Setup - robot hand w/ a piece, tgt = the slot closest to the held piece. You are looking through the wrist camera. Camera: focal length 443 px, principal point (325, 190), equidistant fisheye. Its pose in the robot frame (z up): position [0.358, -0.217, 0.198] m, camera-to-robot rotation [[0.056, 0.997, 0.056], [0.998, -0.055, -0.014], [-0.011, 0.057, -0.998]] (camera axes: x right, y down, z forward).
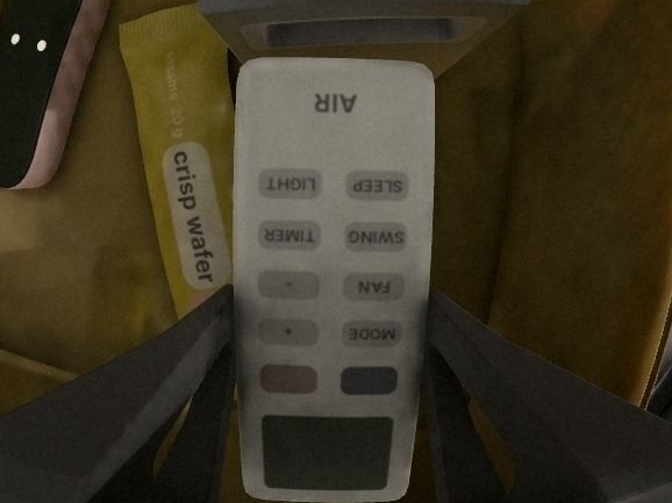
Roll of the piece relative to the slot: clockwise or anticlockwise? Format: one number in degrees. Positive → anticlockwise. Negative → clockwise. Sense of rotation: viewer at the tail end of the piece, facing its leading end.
-0.4

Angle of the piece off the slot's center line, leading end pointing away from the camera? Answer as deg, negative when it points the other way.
1.4

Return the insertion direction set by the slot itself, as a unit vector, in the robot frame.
[-1.00, 0.00, 0.00]

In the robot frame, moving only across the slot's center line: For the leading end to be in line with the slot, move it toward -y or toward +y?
+y

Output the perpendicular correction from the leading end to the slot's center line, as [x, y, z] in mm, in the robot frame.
[0.0, 7.2, 1.7]

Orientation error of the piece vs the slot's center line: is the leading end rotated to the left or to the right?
right

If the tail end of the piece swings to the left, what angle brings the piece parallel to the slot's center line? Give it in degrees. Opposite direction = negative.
-4.4
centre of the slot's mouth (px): (363, 31)
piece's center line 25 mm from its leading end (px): (334, 164)
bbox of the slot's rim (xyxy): [256, 18, 472, 48]
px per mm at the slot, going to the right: 4.0
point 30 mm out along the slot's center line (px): (371, 151)
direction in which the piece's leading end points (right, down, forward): [0.02, -1.00, -0.04]
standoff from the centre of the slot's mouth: 8 mm
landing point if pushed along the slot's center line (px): (334, 34)
